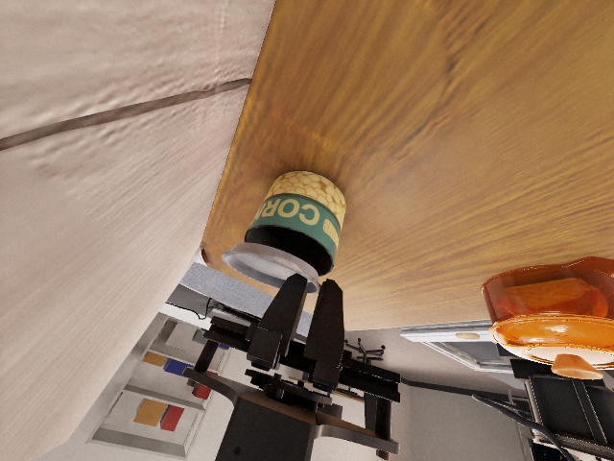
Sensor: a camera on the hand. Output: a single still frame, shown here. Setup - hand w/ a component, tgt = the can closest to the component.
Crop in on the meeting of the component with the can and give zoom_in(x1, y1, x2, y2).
zoom_in(170, 140, 360, 330)
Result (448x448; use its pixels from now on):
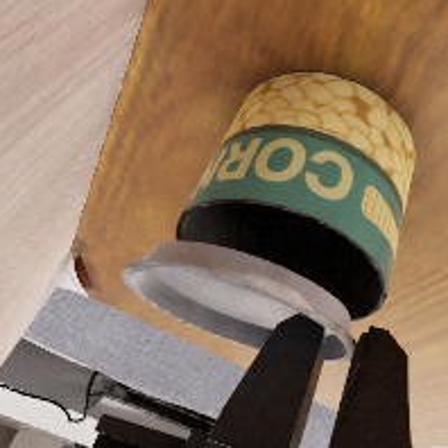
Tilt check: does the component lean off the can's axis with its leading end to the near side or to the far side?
Near side
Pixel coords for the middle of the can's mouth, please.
(278,270)
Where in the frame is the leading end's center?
(249,292)
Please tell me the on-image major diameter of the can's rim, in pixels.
213
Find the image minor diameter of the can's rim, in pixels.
102
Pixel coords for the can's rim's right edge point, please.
(376,307)
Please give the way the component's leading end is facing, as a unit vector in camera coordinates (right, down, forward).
[0.28, -0.84, 0.46]
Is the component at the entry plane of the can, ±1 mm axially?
No
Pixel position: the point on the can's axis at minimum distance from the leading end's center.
(268,300)
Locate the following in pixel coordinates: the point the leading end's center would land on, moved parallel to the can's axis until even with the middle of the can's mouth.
(261,263)
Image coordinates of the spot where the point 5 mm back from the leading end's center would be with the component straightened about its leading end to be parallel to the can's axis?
(243,307)
